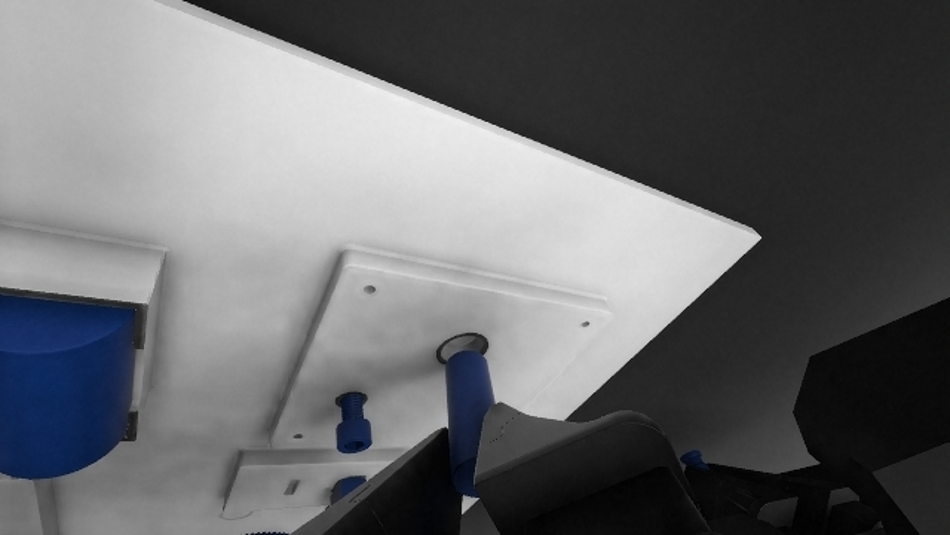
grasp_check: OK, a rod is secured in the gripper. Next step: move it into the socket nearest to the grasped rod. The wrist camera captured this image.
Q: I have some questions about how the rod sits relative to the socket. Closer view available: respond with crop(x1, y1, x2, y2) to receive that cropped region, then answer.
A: crop(360, 275, 620, 535)
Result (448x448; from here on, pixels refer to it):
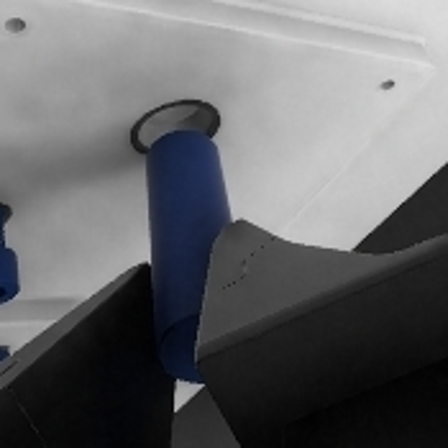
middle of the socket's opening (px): (175, 129)
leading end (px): (182, 158)
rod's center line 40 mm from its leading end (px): (201, 305)
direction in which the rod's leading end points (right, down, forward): [-0.10, -0.42, 0.90]
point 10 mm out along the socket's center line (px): (186, 167)
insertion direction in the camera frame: [-0.24, -0.69, 0.68]
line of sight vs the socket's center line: 56.2°
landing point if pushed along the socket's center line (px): (174, 129)
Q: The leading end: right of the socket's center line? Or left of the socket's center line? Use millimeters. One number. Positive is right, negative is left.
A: 0
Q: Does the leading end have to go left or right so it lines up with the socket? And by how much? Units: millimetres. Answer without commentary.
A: 0 mm
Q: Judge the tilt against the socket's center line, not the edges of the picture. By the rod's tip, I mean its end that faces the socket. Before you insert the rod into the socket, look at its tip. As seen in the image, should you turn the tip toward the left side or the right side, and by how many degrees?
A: The left side, 5.1 degrees
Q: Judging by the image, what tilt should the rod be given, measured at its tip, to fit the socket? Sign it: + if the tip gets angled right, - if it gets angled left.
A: -5.1°
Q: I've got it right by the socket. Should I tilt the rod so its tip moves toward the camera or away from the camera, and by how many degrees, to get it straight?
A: Tip toward the camera, 20.8°
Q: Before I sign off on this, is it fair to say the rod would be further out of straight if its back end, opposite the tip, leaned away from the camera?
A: No
